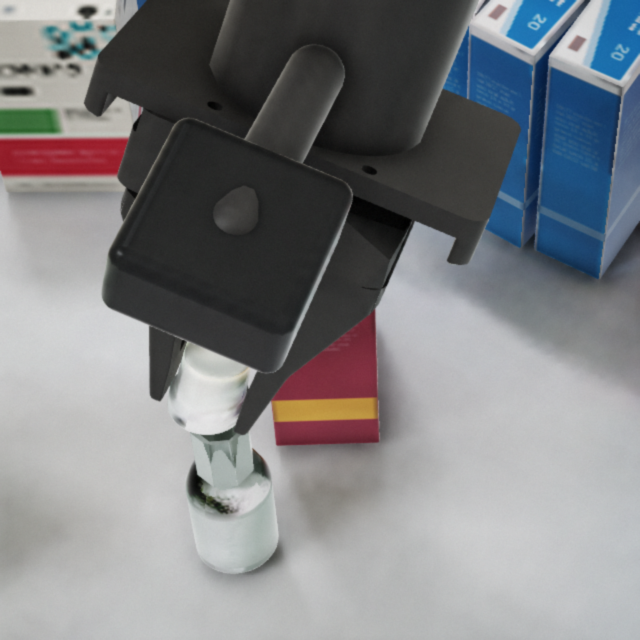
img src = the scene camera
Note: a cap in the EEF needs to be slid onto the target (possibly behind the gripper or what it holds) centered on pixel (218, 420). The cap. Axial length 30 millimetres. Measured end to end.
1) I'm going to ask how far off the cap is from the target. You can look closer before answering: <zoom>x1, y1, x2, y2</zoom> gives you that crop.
<zoom>140, 310, 300, 470</zoom>
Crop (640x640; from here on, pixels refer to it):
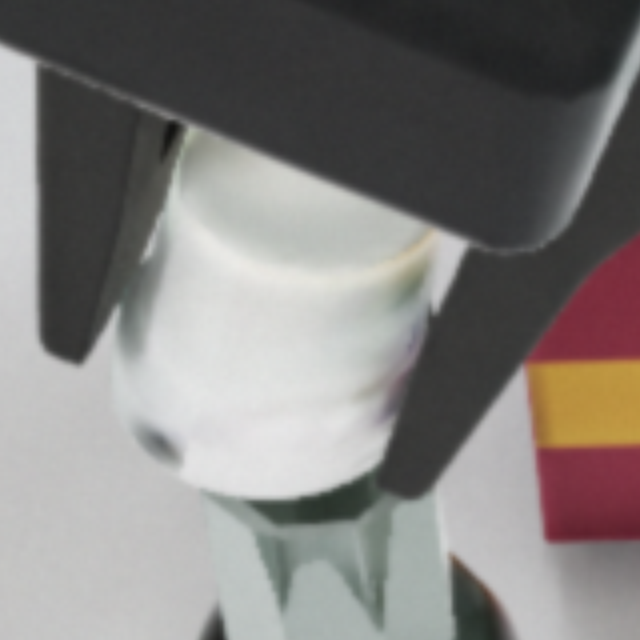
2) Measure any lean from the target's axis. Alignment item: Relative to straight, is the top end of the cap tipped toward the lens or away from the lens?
The top end is tipped 6° toward the lens.
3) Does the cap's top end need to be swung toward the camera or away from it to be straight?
The top end needs to be swung away from the camera.
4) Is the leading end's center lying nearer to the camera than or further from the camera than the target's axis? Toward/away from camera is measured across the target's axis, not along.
further
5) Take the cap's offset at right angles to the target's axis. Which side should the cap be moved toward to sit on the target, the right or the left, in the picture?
right
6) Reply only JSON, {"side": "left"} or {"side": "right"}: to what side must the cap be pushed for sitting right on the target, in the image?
{"side": "right"}
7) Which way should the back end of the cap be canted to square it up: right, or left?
It should be canted left.
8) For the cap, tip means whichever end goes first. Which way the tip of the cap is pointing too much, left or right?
It points too much to the left.
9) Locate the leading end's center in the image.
[265, 377]
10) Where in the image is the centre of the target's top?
[314, 442]
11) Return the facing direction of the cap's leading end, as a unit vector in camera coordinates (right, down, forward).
[-0.17, 0.51, 0.84]
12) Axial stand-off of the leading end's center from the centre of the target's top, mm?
5.8 mm
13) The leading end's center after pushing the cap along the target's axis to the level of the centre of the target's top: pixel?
[273, 421]
